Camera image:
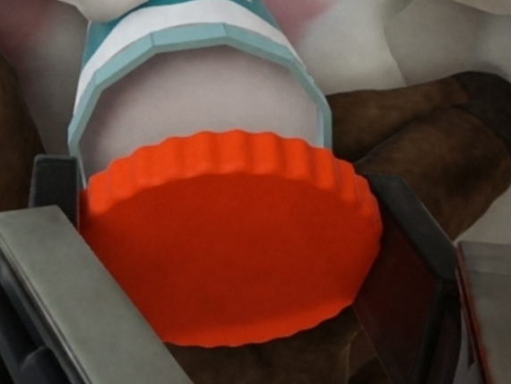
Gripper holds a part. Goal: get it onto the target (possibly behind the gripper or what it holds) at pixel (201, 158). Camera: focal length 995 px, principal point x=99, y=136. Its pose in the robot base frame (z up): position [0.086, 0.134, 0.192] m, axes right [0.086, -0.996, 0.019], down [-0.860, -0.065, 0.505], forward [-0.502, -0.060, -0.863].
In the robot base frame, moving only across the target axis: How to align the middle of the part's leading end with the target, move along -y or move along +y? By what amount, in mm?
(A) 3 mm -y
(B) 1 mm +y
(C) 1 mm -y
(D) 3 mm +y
D
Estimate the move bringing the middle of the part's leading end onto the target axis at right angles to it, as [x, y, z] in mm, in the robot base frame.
[8.0, 3.0, 0.0]
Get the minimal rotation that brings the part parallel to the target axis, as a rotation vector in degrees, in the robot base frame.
[0, 18, 0]
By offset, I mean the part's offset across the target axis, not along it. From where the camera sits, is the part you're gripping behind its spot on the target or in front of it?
Behind
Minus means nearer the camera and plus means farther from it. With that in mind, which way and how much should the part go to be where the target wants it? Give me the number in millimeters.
-9 mm
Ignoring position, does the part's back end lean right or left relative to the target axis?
Left
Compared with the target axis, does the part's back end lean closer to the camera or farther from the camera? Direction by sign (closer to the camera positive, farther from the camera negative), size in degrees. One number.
-17
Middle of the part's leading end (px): x=219, y=230
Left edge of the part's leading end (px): x=68, y=248
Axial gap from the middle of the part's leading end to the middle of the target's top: 10 mm
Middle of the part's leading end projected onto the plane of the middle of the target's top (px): x=212, y=198
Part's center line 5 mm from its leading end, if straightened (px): x=222, y=248
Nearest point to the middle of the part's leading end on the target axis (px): x=208, y=189
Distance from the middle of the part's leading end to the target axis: 9 mm
